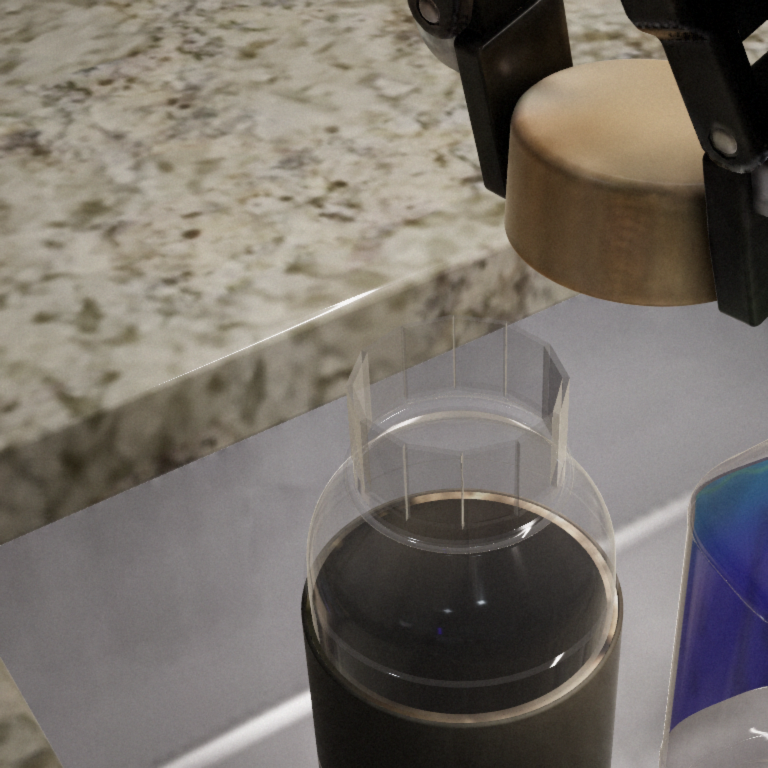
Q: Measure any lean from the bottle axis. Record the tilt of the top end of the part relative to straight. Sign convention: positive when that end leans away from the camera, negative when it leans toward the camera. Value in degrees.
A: 2.5°

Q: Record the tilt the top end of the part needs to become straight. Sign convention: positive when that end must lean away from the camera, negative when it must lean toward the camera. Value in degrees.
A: -2.5°

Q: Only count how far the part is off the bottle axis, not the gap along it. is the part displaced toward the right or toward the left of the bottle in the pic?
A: toward the right

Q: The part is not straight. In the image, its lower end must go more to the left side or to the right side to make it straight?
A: right
